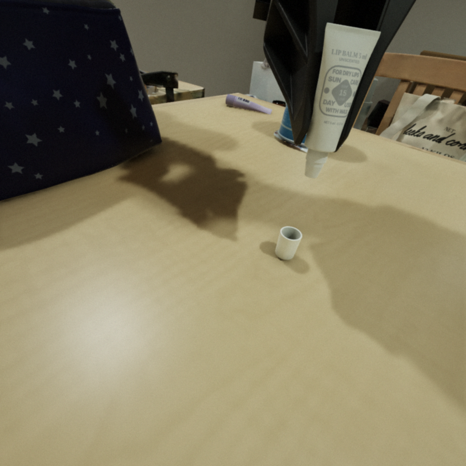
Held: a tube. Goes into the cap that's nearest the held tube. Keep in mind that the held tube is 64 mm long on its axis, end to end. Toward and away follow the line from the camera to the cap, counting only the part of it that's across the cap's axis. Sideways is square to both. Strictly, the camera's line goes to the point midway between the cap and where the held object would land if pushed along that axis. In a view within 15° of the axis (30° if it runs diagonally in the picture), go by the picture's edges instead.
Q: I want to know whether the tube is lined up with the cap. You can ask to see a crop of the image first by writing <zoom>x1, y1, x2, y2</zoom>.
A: <zoom>180, 70, 380, 270</zoom>
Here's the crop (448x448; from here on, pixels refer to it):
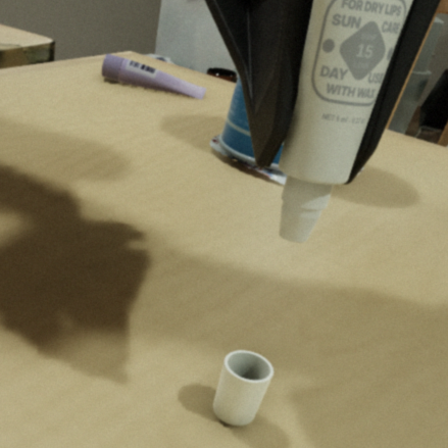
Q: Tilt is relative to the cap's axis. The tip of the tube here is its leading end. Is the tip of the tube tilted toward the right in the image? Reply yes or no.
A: yes
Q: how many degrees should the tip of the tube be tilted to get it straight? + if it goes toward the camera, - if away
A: -5°
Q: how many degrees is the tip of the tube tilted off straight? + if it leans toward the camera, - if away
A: +5°
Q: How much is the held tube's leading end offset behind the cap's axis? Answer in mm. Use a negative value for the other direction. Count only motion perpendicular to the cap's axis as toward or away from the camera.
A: -7.0
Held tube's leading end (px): (292, 238)
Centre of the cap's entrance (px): (248, 366)
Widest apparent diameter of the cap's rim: 44 px
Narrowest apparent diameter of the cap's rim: 25 px
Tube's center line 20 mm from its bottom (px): (317, 154)
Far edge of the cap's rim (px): (252, 354)
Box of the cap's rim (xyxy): [227, 352, 270, 380]
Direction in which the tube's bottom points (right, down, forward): [-0.12, 0.82, 0.55]
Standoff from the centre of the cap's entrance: 45.5 mm
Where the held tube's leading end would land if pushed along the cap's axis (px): (245, 380)
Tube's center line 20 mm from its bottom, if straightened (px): (319, 156)
